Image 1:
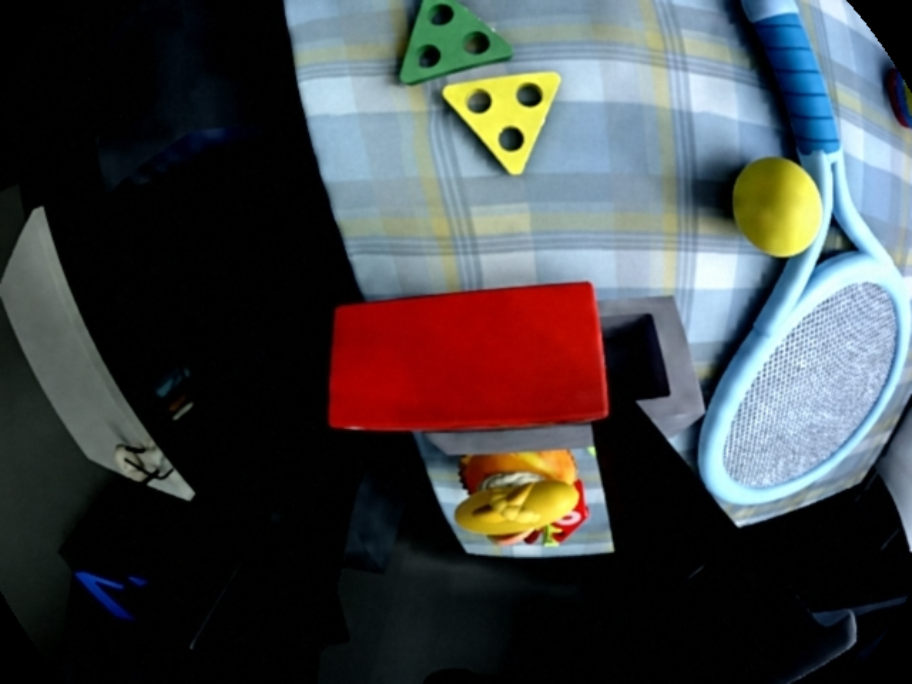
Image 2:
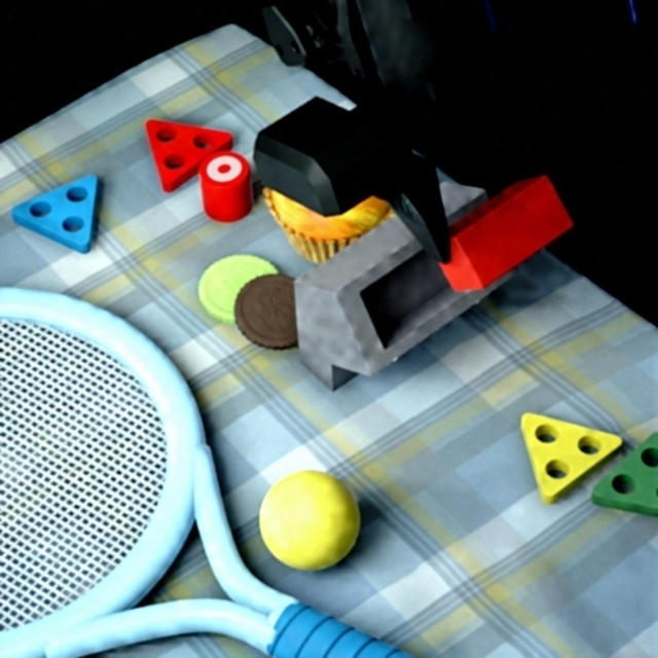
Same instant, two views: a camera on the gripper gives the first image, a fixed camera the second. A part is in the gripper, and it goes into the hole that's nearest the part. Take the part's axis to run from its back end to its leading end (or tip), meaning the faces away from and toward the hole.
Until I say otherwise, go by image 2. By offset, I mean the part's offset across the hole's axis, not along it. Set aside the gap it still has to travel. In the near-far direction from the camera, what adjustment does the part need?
Move it nearer the camera.
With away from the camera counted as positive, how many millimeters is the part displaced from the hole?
14 mm
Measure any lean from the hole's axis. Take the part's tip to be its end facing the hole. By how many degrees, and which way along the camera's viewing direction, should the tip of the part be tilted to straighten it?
10° toward the camera
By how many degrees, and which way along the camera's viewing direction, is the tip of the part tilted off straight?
10° away from the camera
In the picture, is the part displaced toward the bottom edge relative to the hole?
No
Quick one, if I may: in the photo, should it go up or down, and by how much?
Down, 32 mm
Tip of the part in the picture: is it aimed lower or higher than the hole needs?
lower
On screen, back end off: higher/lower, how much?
Higher, 9°
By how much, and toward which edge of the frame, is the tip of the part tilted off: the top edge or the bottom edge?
9° toward the bottom edge
